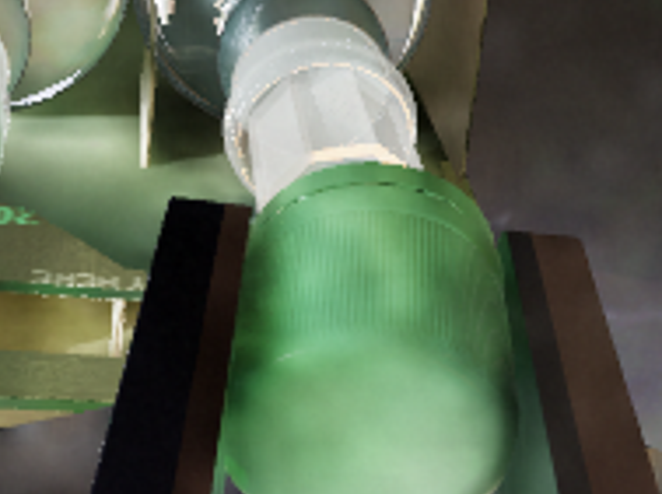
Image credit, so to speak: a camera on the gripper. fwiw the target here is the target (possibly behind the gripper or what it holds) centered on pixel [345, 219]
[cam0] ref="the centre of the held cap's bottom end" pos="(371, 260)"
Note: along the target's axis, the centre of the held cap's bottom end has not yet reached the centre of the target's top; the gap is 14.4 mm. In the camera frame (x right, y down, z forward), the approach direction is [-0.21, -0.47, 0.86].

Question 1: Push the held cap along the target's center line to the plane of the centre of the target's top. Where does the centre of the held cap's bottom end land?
(349, 183)
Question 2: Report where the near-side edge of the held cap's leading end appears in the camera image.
(343, 161)
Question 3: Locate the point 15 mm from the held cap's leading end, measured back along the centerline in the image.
(369, 377)
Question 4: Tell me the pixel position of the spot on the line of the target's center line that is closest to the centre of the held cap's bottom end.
(366, 300)
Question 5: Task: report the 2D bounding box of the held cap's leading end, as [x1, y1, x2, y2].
[244, 159, 495, 349]
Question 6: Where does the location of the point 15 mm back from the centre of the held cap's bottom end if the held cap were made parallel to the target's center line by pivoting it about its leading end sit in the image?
(400, 365)
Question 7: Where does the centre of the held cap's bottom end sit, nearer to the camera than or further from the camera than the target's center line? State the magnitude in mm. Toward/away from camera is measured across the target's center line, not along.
4.7 mm nearer
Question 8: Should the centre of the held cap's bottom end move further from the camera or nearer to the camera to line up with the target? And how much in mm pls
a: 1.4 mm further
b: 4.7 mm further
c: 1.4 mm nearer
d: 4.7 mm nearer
b
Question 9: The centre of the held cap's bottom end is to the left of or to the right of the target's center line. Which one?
right
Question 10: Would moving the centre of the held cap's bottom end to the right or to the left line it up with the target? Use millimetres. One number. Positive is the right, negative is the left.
-1.4
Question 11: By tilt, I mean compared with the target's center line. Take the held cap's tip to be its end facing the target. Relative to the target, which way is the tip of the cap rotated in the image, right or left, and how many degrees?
Right, 10.9 degrees
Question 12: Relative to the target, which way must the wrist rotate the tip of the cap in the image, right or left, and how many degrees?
Left, 10.9 degrees
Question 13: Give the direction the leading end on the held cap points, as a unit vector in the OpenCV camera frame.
[-0.03, -0.54, 0.84]
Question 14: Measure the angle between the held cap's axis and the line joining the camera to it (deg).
41.9
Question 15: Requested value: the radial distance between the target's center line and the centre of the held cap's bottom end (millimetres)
4.9
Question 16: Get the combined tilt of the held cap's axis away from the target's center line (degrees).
11.2
